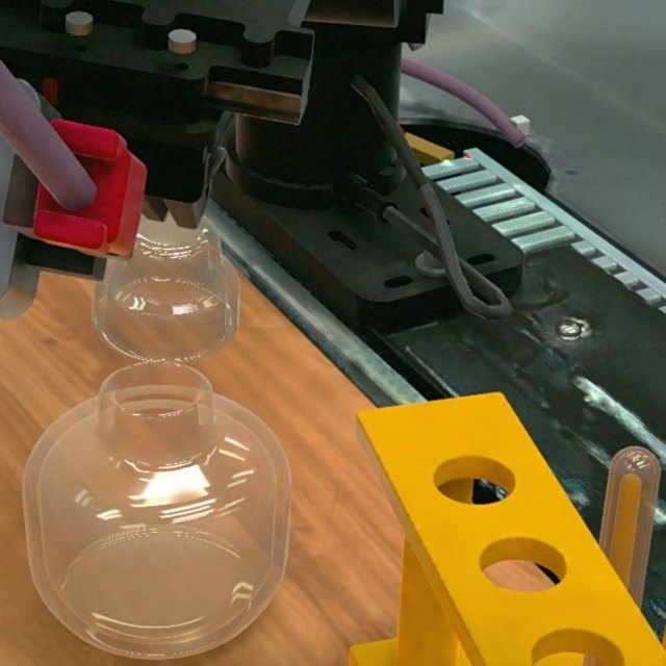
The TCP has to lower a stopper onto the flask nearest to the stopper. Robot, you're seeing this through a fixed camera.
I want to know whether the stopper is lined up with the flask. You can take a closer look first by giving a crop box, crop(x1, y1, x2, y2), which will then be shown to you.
crop(30, 150, 390, 510)
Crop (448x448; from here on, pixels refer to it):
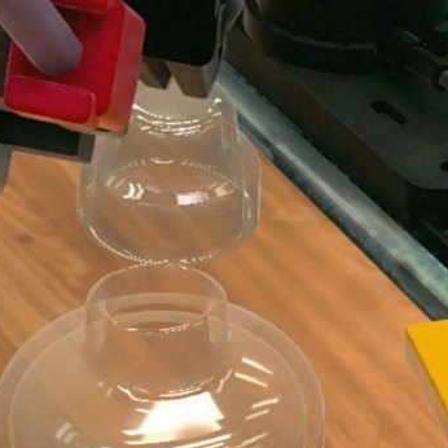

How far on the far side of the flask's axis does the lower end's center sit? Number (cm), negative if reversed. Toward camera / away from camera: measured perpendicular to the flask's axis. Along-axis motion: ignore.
0.06

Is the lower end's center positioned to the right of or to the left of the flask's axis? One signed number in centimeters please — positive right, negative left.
0.28

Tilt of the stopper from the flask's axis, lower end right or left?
left

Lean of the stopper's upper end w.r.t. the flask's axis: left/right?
right

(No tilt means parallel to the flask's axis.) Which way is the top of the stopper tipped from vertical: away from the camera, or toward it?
toward

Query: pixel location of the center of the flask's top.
(156, 295)

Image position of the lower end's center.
(168, 212)

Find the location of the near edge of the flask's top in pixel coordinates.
(156, 334)

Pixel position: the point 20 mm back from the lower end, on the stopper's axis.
(171, 136)

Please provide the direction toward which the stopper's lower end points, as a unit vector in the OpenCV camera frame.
[-0.09, 0.79, 0.61]

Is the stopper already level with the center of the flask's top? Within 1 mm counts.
no

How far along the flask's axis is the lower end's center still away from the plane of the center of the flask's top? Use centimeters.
2.09 cm

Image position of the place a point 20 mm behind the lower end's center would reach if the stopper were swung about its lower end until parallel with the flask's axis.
(166, 130)

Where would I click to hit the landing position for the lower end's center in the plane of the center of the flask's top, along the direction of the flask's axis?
(169, 294)
